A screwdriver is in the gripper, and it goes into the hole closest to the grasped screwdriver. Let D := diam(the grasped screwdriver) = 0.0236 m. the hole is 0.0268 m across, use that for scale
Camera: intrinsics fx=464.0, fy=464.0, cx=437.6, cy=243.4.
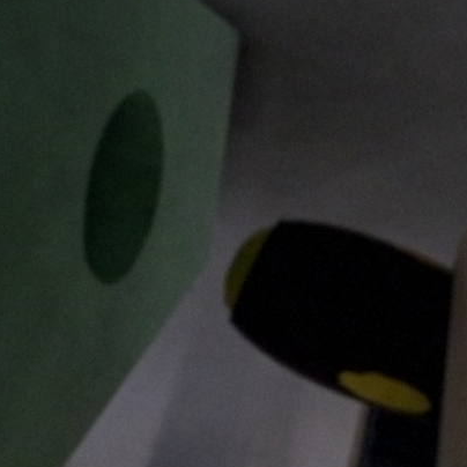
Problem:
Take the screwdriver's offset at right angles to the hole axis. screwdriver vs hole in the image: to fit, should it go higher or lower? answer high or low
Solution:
high
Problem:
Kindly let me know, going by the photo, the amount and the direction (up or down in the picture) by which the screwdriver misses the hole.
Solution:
Down, 7.3 mm
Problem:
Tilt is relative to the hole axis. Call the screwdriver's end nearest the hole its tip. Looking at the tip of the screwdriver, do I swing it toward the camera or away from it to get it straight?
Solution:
Toward
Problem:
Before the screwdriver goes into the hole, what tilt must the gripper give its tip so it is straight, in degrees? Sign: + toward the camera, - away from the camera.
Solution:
+3°
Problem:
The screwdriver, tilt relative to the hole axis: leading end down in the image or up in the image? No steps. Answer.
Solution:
up
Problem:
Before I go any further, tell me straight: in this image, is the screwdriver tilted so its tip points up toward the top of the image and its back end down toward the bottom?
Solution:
Yes
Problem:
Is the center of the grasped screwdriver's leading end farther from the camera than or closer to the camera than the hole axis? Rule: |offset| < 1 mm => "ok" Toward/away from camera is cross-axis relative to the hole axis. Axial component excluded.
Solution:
closer
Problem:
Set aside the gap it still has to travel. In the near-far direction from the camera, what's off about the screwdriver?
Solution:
It's too near the camera.
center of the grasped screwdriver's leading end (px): [232, 260]
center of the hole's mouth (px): [130, 189]
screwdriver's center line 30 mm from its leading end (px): [423, 339]
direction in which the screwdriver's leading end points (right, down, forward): [-0.88, -0.42, -0.22]
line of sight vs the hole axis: 73 degrees
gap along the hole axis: 14.7 mm
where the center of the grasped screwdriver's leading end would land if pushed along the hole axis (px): [113, 241]
